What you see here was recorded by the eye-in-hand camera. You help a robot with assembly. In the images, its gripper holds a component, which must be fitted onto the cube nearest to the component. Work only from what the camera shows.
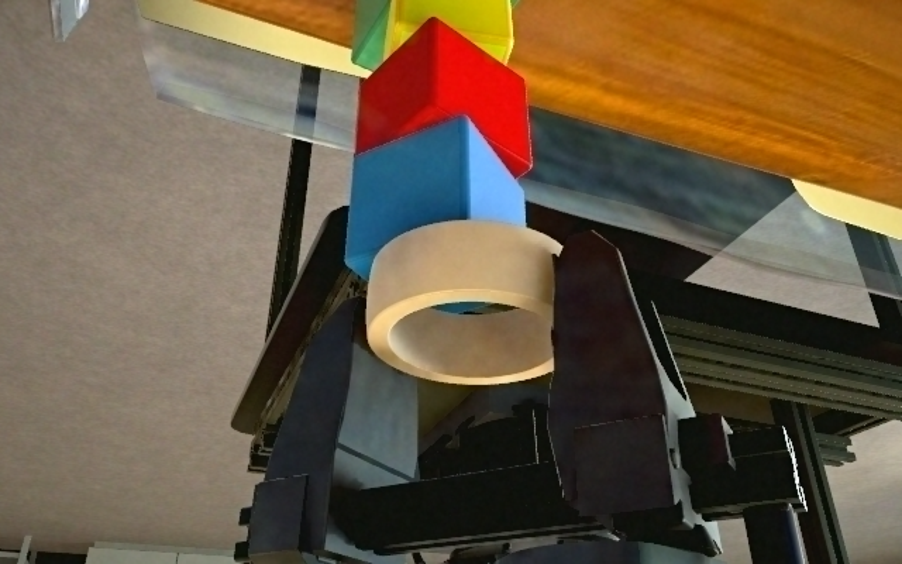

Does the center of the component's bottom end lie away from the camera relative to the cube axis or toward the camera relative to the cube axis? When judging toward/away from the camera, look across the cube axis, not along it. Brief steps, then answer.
Leading end at (474, 276), cube at (440, 281)
Gap along the axis ≈ 2.7 mm
Pushed straight on, it lands at (473, 265)
Its miss has a component of 15.7 px toward the camera
Scale that way ≈ 2.54 px/mm
Offset = 15.7 / 2.54 = 6.2 mm
Final answer: Toward
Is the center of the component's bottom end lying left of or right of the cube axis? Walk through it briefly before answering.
Leading end at (474, 276), cube at (440, 281)
Gap along the axis ≈ 2.7 mm
Pushed straight on, it lands at (473, 265)
Its miss has a component of 33.5 px right
Scale that way ≈ 4.85 px/mm
Offset = 33.5 / 4.85 = 6.9 mm
Final answer: Right
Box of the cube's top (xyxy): [340, 224, 533, 326]
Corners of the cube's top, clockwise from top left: (340, 265), (467, 224), (533, 296), (418, 326)
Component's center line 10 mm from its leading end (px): (474, 320)
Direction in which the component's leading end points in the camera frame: [0.01, -0.86, 0.51]
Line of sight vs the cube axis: 59 deg
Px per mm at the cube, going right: 4.8
